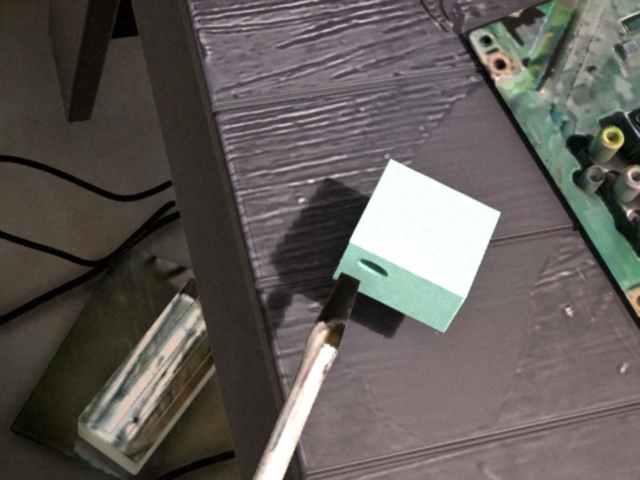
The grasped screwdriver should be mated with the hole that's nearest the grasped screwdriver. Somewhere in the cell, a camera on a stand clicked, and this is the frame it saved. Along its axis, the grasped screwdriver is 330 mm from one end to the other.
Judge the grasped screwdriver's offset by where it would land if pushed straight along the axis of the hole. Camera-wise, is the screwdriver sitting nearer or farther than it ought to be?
farther
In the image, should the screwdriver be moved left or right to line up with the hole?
Right
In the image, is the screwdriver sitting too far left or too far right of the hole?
Left
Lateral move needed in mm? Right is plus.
4.3 mm
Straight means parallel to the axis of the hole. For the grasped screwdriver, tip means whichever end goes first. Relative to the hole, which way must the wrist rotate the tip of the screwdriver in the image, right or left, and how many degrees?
Right, 3 degrees
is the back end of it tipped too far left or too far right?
right
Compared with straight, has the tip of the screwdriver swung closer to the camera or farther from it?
closer
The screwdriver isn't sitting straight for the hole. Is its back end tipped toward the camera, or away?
Away
